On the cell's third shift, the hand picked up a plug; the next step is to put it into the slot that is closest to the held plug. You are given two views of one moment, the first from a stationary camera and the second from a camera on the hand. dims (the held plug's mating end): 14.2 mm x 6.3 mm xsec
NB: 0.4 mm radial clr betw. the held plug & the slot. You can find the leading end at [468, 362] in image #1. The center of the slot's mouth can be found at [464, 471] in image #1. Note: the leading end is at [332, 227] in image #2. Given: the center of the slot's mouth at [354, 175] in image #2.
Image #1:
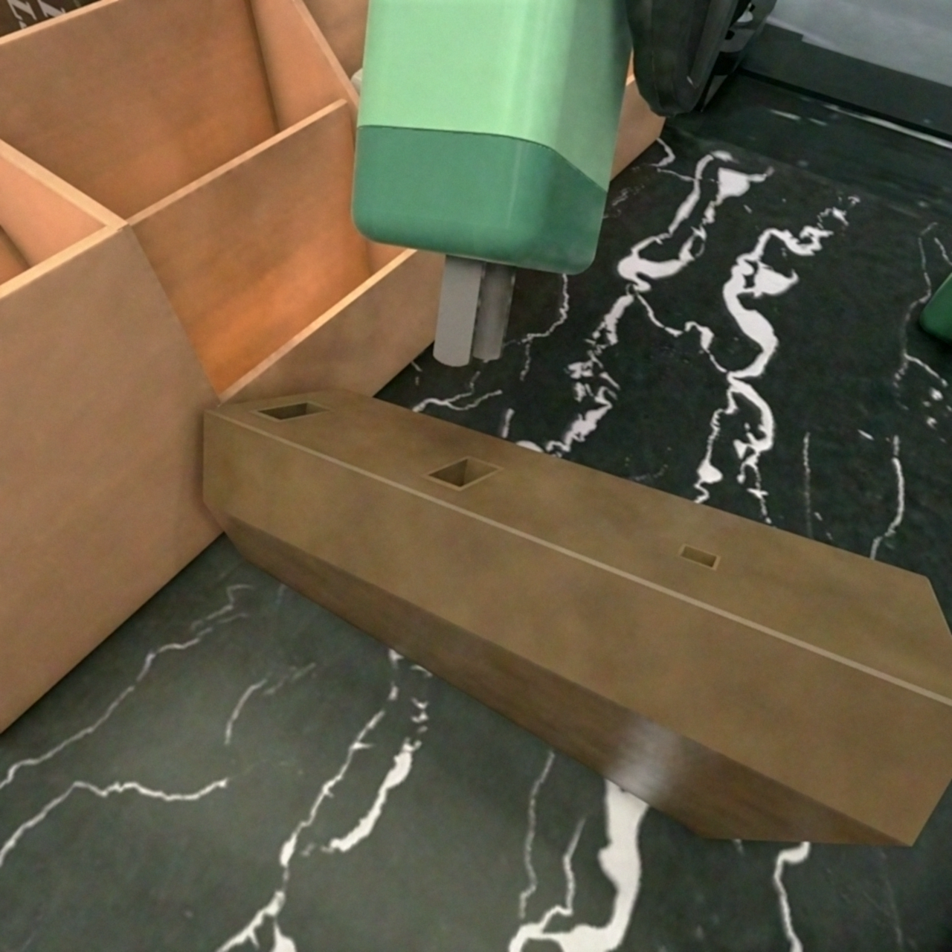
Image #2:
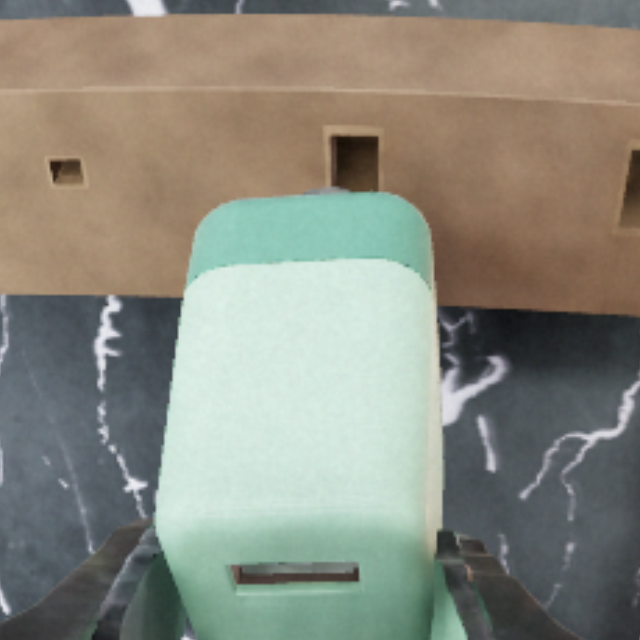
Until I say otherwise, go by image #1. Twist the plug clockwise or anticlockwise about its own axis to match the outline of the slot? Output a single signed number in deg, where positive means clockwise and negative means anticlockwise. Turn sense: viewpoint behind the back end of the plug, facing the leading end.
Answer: 5

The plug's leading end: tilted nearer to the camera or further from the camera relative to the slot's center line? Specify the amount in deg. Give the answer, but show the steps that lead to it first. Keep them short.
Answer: If it were straight, the plug would be seen about 80° from end-on
It's seen about 81° from end-on
Its back end leans 81 - 80 = 1° further from the camera, so its leading end points nearer to the camera
=> 1 degree nearer

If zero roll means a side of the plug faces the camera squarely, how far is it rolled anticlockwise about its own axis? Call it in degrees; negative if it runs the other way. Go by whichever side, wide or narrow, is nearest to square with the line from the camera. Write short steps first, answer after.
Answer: Across its leading end, its midline runs from [451, 358] to [485, 365]
Square to the camera, that would run from [449, 359] to [487, 364]
So it's rolled about 24° clockwise
=> -24

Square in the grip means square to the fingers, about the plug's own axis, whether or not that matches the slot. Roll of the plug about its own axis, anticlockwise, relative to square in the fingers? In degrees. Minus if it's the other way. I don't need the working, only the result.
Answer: 6

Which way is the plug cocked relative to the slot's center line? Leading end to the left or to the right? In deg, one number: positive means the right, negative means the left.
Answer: 1

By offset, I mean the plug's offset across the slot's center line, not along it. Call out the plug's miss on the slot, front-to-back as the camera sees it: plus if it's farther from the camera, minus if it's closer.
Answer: -8.3 mm
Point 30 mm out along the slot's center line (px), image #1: [492, 312]
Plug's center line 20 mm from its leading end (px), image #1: [487, 233]
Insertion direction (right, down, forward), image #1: [-0.17, 0.92, 0.35]
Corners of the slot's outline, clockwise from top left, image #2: [329, 134], [378, 136], [378, 214], [331, 212]
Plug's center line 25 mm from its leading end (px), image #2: [323, 365]
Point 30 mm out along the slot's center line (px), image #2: [342, 314]
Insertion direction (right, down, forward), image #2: [0.09, -0.80, 0.59]
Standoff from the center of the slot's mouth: 22.2 mm
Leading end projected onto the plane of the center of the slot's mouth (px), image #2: [342, 129]
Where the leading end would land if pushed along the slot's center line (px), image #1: [448, 485]

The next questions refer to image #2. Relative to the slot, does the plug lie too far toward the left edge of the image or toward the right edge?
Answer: It lies too far toward the left edge.

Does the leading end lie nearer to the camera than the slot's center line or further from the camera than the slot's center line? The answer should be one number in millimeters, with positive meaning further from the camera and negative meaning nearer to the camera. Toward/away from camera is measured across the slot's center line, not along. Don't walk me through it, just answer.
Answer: -8.3

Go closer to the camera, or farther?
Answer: Farther.
